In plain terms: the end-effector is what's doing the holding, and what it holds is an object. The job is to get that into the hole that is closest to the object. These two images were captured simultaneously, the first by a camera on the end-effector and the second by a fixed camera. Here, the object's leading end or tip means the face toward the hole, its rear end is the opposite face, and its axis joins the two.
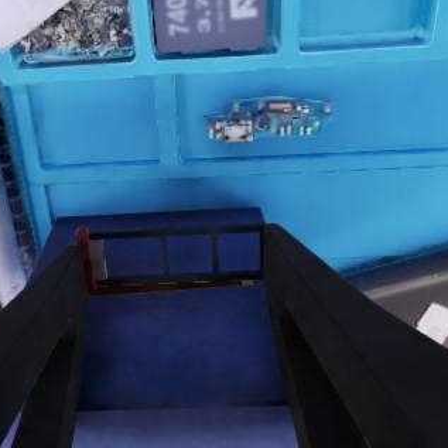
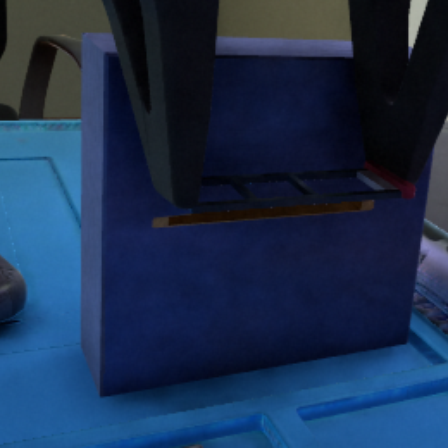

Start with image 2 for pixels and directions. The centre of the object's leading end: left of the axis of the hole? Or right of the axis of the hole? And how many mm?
Left, 3 mm
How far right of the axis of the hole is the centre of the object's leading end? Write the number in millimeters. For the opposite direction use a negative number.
-3
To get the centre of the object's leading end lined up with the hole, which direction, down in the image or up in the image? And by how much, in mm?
Down, 12 mm
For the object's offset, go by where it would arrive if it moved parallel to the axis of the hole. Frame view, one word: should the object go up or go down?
down
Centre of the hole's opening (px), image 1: (161, 288)
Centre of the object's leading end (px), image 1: (175, 287)
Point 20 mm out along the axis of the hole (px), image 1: (155, 222)
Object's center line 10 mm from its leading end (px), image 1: (172, 250)
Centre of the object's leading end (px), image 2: (276, 170)
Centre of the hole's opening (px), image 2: (271, 209)
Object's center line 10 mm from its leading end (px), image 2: (298, 187)
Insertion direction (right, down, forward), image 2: [-0.46, -0.30, 0.83]
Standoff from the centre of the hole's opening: 11 mm
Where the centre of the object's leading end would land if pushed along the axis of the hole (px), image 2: (255, 153)
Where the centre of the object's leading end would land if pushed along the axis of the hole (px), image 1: (178, 324)
